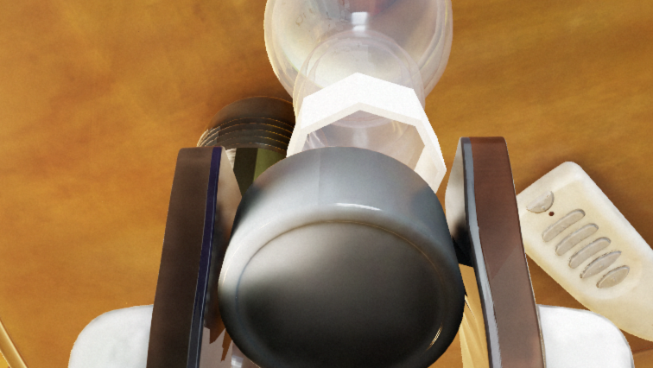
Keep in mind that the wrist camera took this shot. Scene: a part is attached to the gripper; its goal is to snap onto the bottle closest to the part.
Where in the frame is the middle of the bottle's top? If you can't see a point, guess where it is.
(363, 175)
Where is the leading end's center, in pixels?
(339, 237)
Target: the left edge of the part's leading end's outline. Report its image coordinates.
(233, 241)
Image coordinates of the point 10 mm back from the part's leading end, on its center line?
(340, 276)
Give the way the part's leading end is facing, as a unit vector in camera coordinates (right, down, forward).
[0.03, -0.50, 0.87]
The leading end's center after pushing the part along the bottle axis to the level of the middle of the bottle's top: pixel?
(339, 185)
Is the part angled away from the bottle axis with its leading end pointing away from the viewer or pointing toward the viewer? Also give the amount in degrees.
0°
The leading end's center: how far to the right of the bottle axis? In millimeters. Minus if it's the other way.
-4.6
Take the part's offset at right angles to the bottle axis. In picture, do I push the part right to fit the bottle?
Yes
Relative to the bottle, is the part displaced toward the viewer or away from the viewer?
Away from the viewer
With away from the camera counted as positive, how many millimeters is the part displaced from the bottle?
1.8 mm
